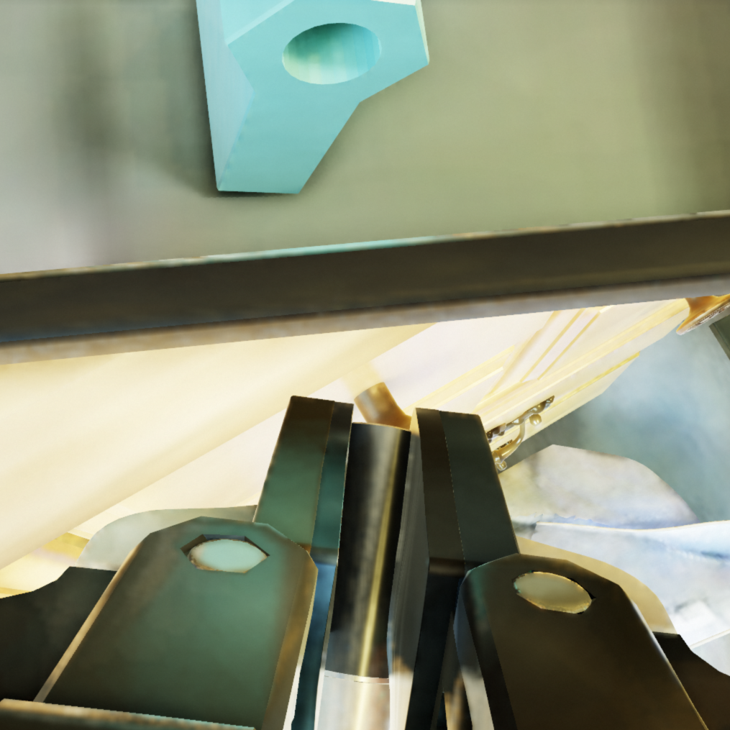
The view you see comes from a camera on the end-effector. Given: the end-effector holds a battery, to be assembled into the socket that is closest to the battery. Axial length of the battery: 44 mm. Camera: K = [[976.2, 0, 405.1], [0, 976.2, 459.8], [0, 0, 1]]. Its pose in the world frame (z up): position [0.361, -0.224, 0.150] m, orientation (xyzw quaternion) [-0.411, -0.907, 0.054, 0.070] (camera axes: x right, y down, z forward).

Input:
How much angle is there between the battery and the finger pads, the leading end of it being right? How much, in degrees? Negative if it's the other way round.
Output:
1

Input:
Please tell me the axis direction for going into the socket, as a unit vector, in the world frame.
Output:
[-0.66, -0.75, 0.00]

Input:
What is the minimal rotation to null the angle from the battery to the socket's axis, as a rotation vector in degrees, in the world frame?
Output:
[2, -2, 15]

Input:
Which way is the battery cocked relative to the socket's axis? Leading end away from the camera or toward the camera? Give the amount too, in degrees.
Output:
Toward, 1°

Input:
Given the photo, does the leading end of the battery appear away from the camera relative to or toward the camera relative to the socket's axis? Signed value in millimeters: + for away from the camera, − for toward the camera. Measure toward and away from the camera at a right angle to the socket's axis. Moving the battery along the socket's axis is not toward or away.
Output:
-3.9

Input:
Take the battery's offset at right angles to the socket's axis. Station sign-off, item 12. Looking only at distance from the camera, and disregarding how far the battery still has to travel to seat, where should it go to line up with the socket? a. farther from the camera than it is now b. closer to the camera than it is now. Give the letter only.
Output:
a

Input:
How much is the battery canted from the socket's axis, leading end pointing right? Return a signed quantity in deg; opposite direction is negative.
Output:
15
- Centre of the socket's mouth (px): [332, 55]
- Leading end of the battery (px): [382, 430]
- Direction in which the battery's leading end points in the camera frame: [0.13, -0.98, 0.12]
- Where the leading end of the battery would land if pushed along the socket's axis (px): [329, 36]
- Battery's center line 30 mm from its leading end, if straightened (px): [419, 710]
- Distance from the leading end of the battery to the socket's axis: 3.9 mm
